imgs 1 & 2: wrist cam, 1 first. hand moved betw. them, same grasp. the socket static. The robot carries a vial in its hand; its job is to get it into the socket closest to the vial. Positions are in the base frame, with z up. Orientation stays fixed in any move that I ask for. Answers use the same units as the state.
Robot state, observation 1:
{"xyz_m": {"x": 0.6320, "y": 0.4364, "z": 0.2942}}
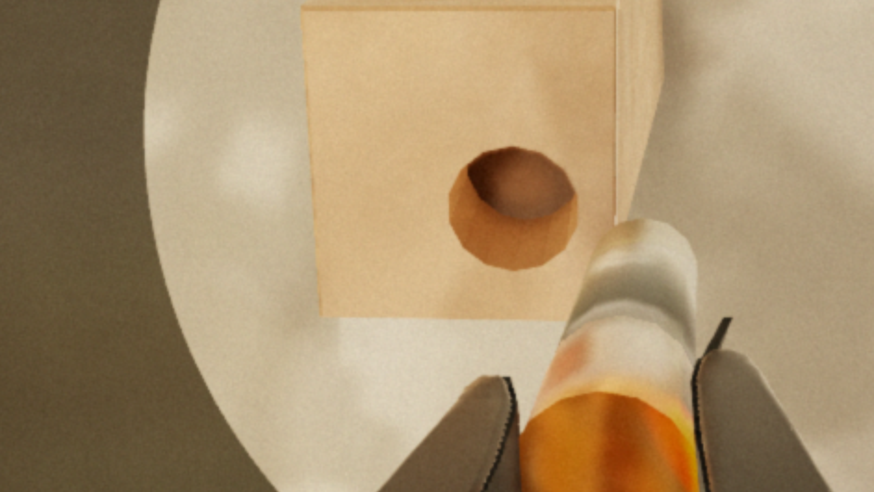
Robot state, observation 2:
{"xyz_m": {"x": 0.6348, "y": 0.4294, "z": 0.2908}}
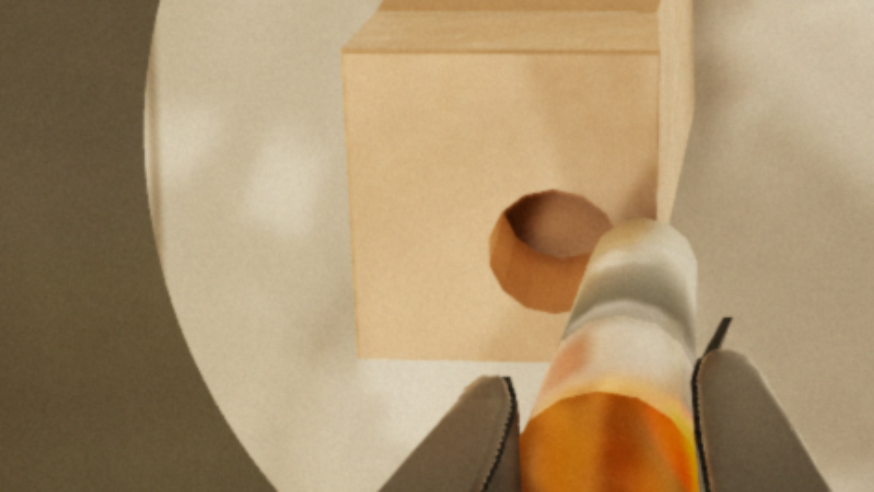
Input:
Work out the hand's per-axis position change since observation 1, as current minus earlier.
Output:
{"x": 0.0028, "y": -0.0070, "z": -0.0034}
